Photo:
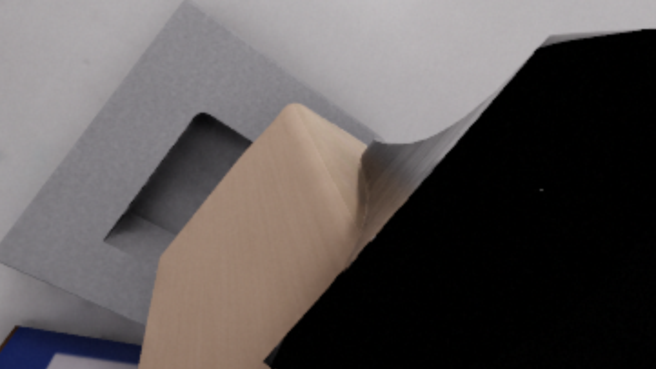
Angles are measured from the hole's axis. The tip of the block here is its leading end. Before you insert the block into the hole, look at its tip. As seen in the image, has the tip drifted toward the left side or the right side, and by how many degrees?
The left side, 4 degrees

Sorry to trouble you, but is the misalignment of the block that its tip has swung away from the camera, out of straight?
No

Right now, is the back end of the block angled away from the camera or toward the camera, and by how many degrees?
Away from the camera, 15 degrees

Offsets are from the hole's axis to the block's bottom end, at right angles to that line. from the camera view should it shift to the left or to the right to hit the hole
to the left

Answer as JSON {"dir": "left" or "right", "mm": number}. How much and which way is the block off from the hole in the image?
{"dir": "right", "mm": 28.0}

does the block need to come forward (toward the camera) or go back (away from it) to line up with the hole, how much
back, 11.7 mm
